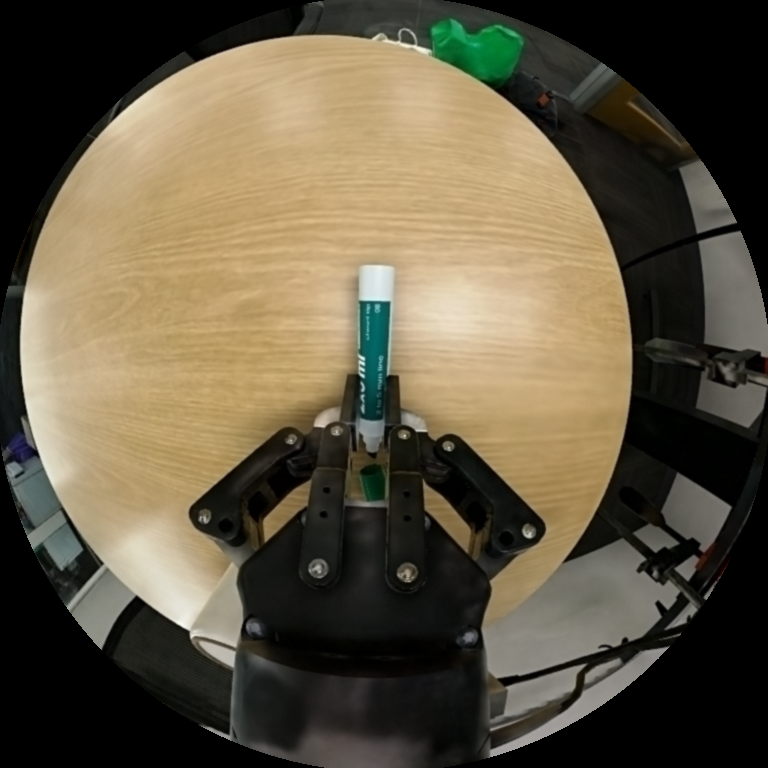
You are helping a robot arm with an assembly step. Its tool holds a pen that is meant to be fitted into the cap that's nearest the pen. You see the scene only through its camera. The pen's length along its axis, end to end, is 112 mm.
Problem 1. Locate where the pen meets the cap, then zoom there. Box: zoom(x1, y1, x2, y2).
zoom(310, 410, 410, 510)
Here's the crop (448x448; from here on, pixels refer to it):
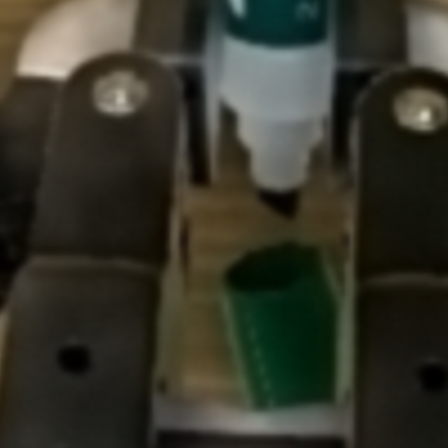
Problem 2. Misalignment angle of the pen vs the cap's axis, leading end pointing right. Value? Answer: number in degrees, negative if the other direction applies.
-13
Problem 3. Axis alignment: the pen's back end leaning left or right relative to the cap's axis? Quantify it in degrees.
13° right
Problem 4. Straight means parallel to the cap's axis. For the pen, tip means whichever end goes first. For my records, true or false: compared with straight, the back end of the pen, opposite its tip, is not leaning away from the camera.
True
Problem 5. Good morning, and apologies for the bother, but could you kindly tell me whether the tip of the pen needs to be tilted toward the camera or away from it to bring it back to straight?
Toward
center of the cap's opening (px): [271, 267]
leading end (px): [285, 212]
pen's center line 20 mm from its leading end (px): [288, 89]
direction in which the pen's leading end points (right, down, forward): [-0.04, 0.95, 0.32]
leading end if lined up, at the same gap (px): [257, 219]
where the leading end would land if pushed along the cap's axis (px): [298, 261]
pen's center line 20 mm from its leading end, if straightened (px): [251, 85]
